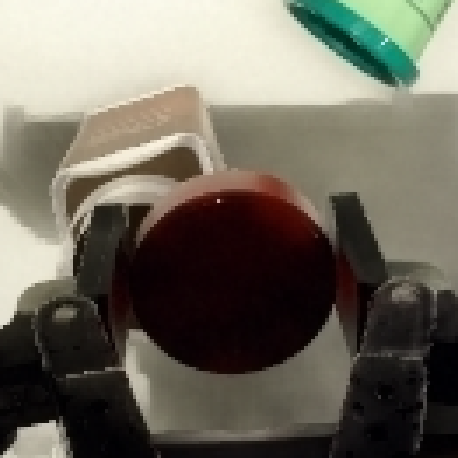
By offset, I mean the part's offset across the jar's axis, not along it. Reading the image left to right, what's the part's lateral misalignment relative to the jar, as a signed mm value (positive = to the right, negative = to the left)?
+20.3 mm

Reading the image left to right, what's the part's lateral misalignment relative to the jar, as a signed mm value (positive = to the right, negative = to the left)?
+20.3 mm

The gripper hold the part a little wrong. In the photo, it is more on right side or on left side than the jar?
Right side

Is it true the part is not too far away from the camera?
Yes

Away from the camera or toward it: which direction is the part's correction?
Away from the camera.
